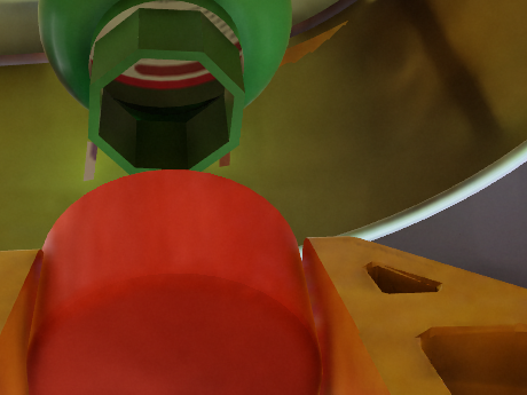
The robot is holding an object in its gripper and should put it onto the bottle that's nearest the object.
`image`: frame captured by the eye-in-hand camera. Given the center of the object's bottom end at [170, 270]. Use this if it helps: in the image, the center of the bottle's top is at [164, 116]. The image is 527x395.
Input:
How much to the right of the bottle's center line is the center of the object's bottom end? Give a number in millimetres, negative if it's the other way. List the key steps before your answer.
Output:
Leading end at [170, 270], bottle at [164, 116]
Gap along the axis ≈ 29.2 mm
Pushed straight on, it lands at [166, 107]
Its miss has a component of 1.9 px to the right
Scale that way ≈ 7.47 px/mm
Offset = 1.9 / 7.47 = 0.3 mm
Answer: 0.3

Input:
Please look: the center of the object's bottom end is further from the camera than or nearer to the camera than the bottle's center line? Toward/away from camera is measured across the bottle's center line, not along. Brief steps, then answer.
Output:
Leading end at [170, 270], bottle at [164, 116]
Gap along the axis ≈ 29.2 mm
Pushed straight on, it lands at [166, 107]
Its miss has a component of 9.3 px nearer to the camera
Scale that way ≈ 6.14 px/mm
Offset = 9.3 / 6.14 = 1.5 mm
Answer: Nearer

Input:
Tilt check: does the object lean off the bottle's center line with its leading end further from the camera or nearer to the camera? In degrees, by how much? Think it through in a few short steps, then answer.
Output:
Leading end at [170, 270]
10 mm back along its center line: [172, 348]
If it were straight, that would be at [172, 349]
The difference has a component of 0.9 px nearer to the camera
At about 7.45 px/mm, that's 0.9 / 7.45 = 0.1 mm
Its tail end leans asin(0.1 / 10) = 1° that way, so its leading end points further from the camera
Answer: Further, 1°
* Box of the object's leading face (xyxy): [40, 166, 300, 363]
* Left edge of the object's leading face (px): [39, 274]
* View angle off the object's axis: 44°
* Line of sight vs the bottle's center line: 36°
